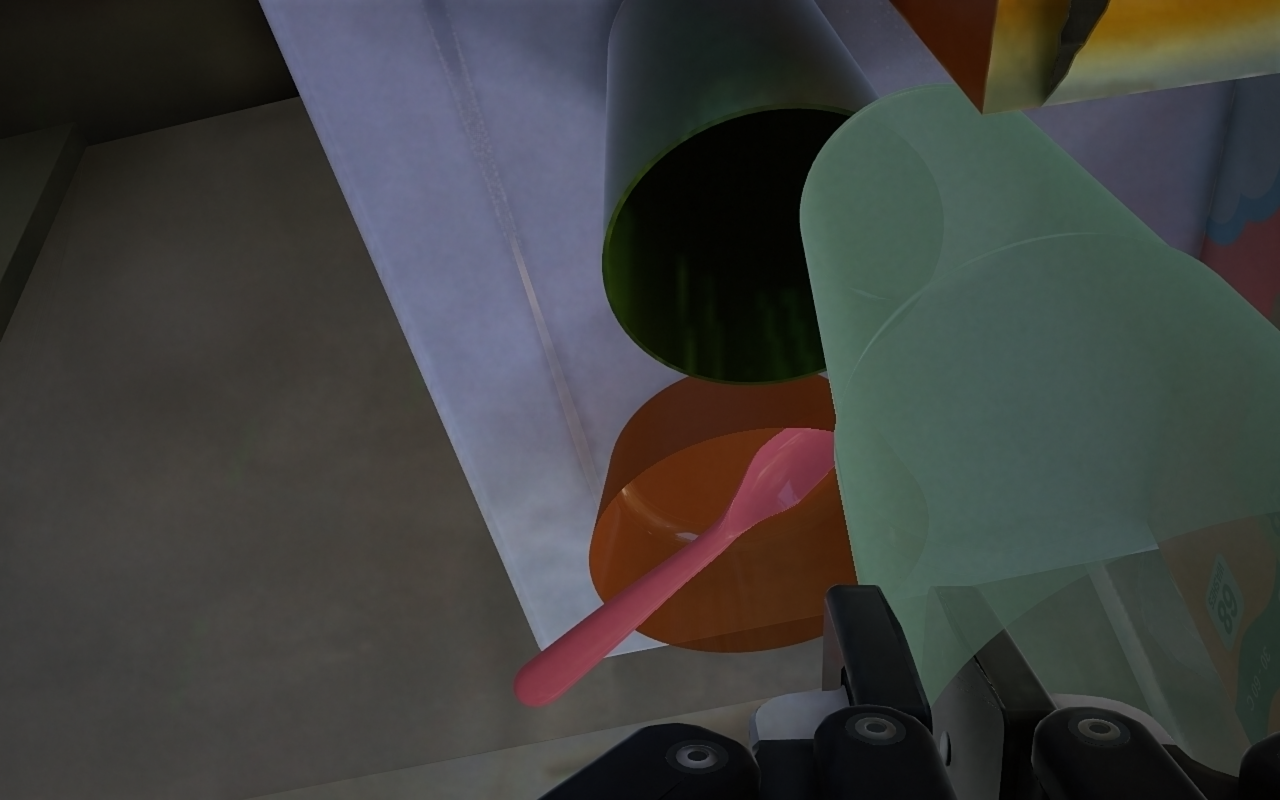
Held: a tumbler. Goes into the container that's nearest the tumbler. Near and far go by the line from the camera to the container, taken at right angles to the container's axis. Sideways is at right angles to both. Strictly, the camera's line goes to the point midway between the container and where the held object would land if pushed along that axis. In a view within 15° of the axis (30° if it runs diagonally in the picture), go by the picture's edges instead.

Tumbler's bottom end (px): (920, 197)
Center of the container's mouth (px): (773, 256)
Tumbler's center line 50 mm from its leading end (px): (989, 323)
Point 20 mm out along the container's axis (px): (788, 312)
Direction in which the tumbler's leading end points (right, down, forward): [-0.07, -0.59, 0.81]
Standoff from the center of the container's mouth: 0.46 cm
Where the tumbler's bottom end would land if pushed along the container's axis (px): (915, 186)

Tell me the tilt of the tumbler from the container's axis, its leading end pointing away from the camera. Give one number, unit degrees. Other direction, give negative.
6.9

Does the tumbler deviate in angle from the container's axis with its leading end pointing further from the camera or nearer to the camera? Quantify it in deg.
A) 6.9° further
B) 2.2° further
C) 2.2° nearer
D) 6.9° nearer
A

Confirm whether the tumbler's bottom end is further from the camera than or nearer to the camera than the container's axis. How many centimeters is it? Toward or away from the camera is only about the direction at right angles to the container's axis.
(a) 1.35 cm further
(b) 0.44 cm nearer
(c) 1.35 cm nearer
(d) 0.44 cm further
b

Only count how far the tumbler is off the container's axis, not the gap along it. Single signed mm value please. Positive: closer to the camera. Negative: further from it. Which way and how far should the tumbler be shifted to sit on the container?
-4.4
